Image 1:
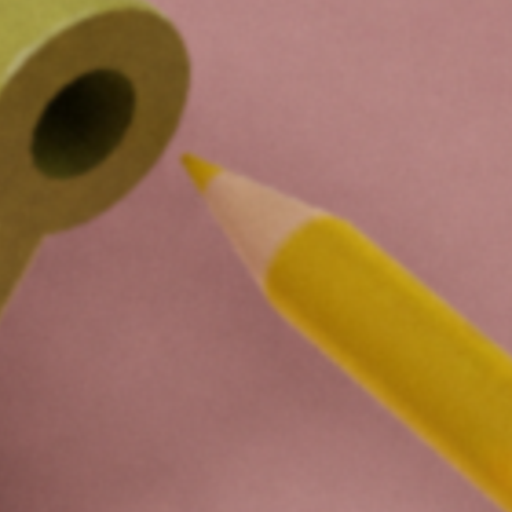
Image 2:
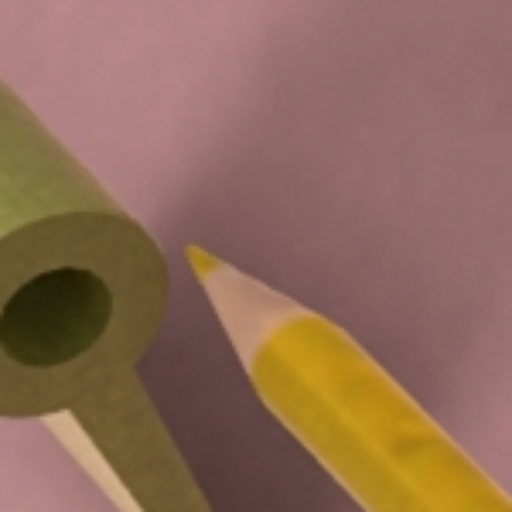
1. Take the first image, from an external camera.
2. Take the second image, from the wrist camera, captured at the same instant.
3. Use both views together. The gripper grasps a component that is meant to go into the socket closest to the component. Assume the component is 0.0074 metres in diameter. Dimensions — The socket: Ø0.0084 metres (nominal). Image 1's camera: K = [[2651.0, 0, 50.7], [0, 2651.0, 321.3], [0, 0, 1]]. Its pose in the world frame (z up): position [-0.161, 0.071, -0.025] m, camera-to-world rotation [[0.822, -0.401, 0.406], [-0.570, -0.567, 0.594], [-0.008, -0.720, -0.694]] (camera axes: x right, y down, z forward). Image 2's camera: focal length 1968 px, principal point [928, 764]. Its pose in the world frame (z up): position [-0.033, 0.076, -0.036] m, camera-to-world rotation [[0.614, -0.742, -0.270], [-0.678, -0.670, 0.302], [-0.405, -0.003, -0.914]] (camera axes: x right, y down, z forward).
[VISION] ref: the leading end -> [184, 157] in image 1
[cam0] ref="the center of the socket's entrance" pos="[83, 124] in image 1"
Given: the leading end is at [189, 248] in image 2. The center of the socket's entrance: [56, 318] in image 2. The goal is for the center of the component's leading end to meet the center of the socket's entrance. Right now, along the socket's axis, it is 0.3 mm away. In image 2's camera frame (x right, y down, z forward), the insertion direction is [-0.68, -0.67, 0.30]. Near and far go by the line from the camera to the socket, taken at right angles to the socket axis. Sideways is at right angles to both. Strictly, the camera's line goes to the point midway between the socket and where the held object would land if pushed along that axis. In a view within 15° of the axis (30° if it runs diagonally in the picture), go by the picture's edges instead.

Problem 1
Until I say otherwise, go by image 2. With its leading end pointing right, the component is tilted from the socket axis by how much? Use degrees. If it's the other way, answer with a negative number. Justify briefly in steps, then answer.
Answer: Leading end at [189, 248]
20 mm back along its center line: [355, 419]
If it were straight, that would be at [354, 421]
The difference has a component of 2.3 px right
At about 14.73 px/mm, that's 2.3 / 14.73 = 0.2 mm
Its back end leans asin(0.2 / 20) = 1° that way, so its leading end points left
Answer: -1
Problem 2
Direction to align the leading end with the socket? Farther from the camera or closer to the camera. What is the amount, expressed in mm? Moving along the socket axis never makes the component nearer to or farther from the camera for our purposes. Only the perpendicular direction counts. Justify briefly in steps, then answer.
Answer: Image 2: leading end at [189, 248], socket at [56, 318]
Image 1: leading end at [184, 157], socket at [83, 124]
Let g be the gap along the axis, d the offset away from image 2's camera, and s the offset to the right in image 2
s ≈ 10.1 mm
In image 2 it looks 1.7 mm out along the axis: 0.74 g + 0.68 d - 0.03 s = 1.7
In image 1 it looks -2.9 mm across the axis (down is positive): 0.86 d - 0.51 s = -2.9
Solving: g = 0.3 mm, d = 2.6 mm
Answer: closer, 2.6 mm
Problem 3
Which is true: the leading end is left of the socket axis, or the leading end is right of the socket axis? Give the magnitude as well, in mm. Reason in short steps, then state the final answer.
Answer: Leading end at [189, 248], socket at [56, 318]
Gap along the axis ≈ 0.3 mm
Pushed straight in, it lands at [186, 246]
Its miss has a component of 145.1 px right
Scale that way ≈ 14.36 px/mm
Offset = 145.1 / 14.36 = 10.1 mm
Answer: right, 10.1 mm
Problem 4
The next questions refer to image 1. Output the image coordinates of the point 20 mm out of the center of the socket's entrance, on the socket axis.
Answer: [274, 297]
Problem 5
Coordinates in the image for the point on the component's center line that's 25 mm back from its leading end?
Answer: [428, 366]
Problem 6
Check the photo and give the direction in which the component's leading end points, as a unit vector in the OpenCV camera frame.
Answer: [-0.58, -0.56, 0.59]
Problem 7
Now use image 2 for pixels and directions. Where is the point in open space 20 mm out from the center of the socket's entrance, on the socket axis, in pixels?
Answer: [219, 499]
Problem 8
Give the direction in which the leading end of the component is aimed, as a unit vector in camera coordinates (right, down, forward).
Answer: [-0.68, -0.66, 0.31]
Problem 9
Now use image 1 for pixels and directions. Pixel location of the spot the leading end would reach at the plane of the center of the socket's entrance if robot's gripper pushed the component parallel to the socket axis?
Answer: [181, 154]
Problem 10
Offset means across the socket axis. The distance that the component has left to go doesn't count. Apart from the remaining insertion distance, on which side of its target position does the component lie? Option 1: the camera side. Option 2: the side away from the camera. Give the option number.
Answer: 2
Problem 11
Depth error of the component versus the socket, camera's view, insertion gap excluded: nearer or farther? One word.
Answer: farther
